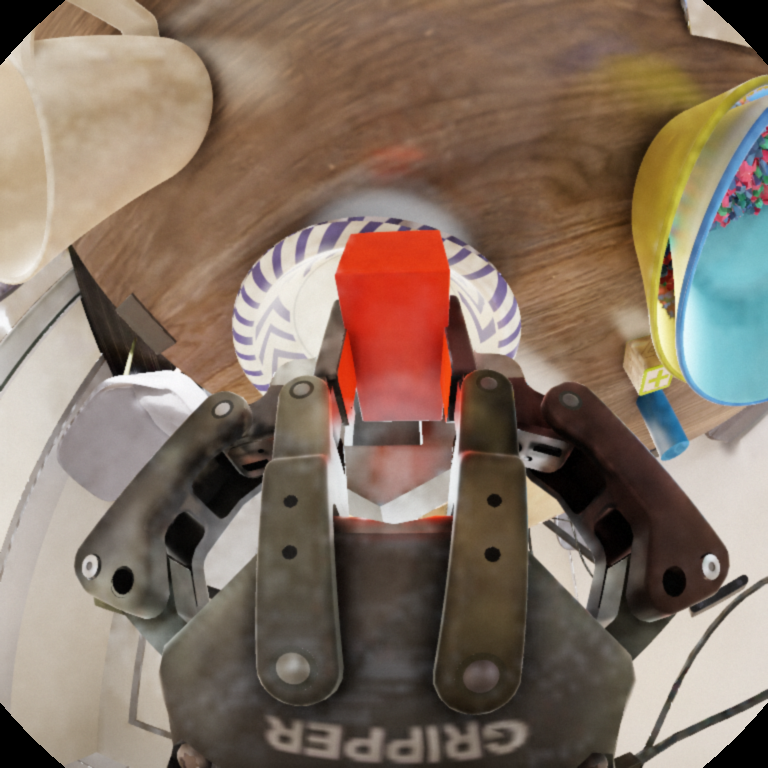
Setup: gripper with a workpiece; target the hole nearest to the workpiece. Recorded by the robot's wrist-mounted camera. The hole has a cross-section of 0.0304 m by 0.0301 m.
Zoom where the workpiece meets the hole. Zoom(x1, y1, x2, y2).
zoom(200, 190, 540, 530)
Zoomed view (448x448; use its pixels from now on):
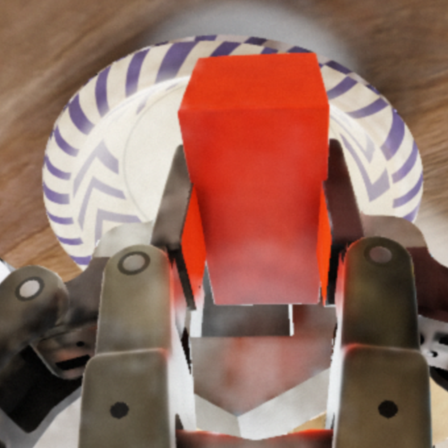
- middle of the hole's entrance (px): (241, 295)
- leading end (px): (266, 267)
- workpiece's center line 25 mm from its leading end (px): (262, 201)
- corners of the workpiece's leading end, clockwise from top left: (221, 234), (313, 232), (319, 305), (212, 306)
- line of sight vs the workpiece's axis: 42.8 deg
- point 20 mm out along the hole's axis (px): (236, 250)
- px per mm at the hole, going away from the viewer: 2.6
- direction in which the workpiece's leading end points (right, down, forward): [0.08, 0.70, 0.71]
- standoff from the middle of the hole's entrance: 8.1 mm
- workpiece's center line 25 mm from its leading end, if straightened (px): (263, 203)
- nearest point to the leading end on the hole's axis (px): (239, 278)
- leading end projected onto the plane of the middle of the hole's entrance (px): (267, 284)
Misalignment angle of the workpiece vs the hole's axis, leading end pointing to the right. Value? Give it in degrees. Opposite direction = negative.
0.6
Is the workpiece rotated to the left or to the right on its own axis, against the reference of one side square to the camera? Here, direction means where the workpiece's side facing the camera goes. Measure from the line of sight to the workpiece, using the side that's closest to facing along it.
left
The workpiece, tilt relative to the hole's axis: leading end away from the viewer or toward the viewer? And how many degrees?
1.3 deg toward
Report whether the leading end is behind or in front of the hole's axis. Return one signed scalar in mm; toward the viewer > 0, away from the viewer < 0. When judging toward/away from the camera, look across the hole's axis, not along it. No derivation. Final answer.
-3.7
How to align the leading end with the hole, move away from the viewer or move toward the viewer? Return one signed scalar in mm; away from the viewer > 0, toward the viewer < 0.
-3.7
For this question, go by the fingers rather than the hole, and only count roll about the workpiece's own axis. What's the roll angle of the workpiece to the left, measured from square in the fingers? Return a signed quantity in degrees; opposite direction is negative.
1.6
